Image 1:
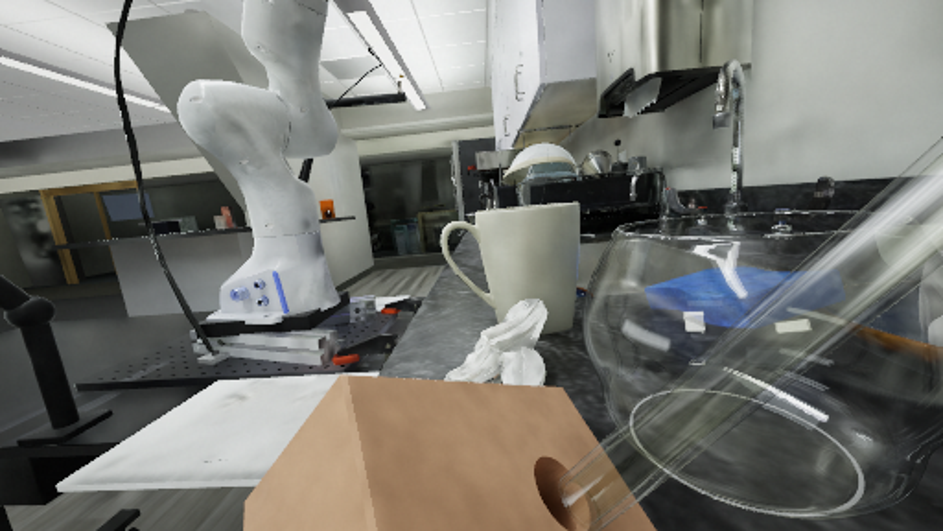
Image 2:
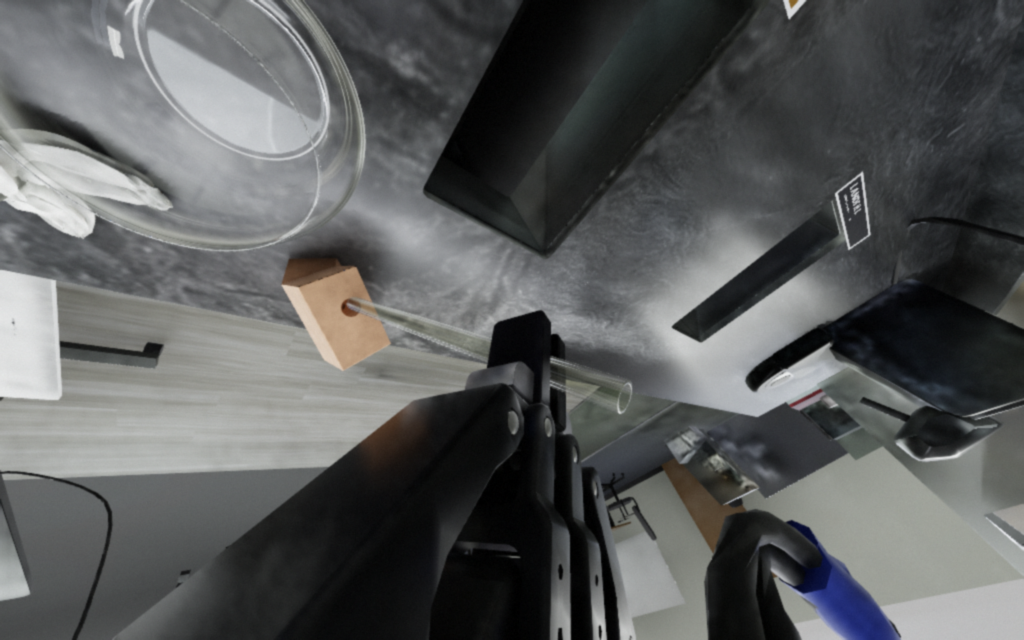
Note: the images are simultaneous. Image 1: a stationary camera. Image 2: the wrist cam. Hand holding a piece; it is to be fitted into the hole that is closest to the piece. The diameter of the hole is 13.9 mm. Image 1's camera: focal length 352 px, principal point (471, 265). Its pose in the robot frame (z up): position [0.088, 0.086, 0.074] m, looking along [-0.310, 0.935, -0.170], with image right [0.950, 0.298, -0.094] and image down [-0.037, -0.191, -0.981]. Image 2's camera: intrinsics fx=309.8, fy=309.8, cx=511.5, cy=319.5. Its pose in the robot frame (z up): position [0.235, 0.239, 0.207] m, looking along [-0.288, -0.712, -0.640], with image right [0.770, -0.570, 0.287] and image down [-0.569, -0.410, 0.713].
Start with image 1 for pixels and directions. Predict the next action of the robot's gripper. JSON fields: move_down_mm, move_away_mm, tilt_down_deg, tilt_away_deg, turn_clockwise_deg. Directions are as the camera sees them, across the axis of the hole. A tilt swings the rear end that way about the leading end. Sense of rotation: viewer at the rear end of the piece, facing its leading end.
{"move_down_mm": -3.0, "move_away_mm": -2.0, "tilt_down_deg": 3, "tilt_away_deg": 2, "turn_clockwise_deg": 0}
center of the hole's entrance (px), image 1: (562, 492)
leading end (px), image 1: (579, 503)
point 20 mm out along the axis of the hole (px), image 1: (640, 433)
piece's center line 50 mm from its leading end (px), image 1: (806, 314)
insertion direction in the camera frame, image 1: [-0.60, 0.73, 0.34]
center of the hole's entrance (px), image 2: (351, 307)
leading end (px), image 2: (353, 303)
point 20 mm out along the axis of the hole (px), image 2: (362, 310)
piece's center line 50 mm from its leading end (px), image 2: (383, 313)
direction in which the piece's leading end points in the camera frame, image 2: [-0.72, -0.17, 0.67]
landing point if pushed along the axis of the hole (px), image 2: (353, 303)
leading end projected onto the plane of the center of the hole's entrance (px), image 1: (576, 505)
